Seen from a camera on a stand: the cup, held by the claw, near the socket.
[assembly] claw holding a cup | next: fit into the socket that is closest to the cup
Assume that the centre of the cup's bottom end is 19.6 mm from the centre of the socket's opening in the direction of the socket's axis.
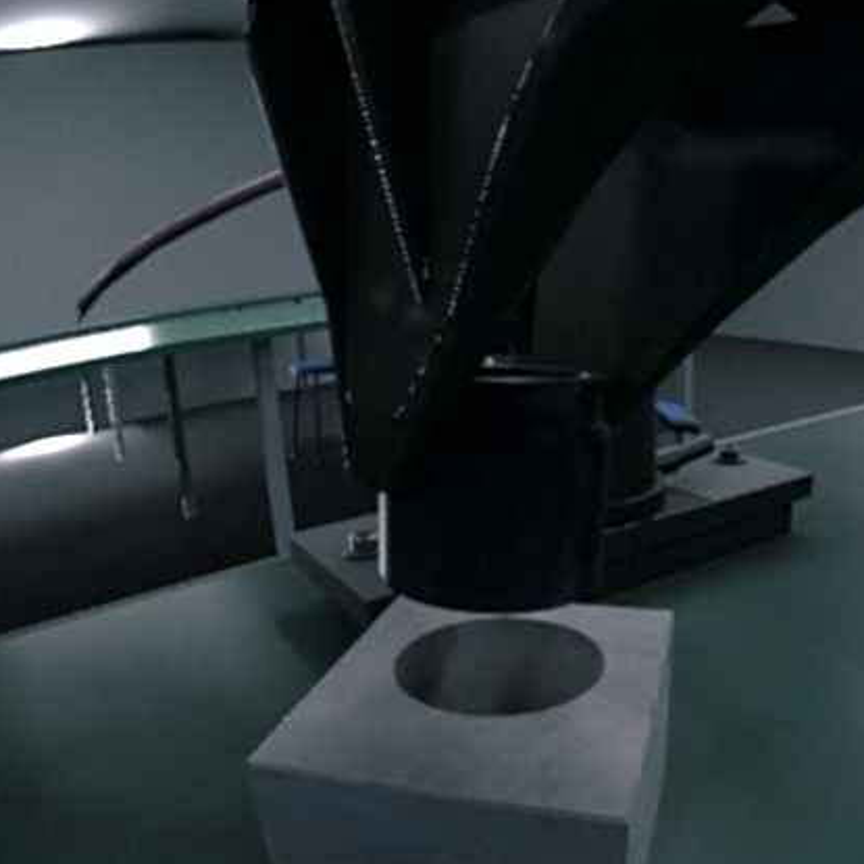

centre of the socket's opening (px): [498, 661]
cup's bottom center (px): [490, 578]
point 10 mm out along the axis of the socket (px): [496, 614]
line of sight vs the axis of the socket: 61°
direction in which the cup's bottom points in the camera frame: [-0.02, 0.95, 0.30]
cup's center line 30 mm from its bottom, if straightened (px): [480, 409]
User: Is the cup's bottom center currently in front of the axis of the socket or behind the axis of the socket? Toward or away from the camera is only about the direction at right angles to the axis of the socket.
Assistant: in front
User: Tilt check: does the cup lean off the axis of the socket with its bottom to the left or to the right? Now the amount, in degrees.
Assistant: left, 4°
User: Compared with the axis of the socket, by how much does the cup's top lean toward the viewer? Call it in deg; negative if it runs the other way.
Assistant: -3
